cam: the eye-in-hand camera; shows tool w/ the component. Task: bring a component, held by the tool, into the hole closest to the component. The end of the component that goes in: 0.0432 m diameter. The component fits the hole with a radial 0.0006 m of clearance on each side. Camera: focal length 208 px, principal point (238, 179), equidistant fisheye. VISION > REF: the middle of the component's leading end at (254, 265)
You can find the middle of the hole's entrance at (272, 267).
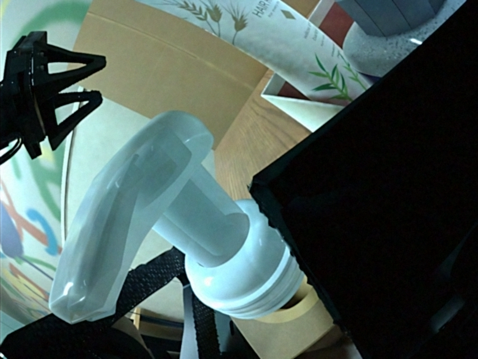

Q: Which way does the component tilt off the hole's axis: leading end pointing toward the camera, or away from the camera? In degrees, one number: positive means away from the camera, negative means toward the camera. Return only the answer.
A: -9

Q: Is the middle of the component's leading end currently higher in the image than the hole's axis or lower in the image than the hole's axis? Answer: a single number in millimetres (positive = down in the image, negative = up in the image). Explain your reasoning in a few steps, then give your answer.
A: Leading end at (254, 265), hole at (272, 267)
Gap along the axis ≈ 23.5 mm
Pushed straight in, it lands at (277, 271)
Its miss has a component of 2.1 px down in the image
Scale that way ≈ 2.03 px/mm
Offset = 2.1 / 2.03 = 1.0 mm
Answer: 1.0

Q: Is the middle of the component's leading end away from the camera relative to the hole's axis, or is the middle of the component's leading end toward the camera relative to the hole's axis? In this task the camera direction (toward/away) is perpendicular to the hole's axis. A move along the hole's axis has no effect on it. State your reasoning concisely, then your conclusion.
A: Leading end at (254, 265), hole at (272, 267)
Gap along the axis ≈ 23.5 mm
Pushed straight in, it lands at (277, 271)
Its miss has a component of 5.8 px toward the camera
Scale that way ≈ 1.88 px/mm
Offset = 5.8 / 1.88 = 3.1 mm
Answer: Toward

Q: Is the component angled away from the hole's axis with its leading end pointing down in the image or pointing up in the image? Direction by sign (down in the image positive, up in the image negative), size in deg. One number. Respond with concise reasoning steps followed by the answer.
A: Leading end at (254, 265)
50 mm back along its center line: (155, 176)
If it were straight, that would be at (141, 227)
The difference has a component of 56.2 px up in the image
At about 4.23 px/mm, that's 56.2 / 4.23 = 13.3 mm
Its back end leans asin(13.3 / 50) = 15° that way, so its leading end points down in the image
Answer: 15

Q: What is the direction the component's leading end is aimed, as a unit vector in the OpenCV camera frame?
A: [0.55, 0.68, 0.49]
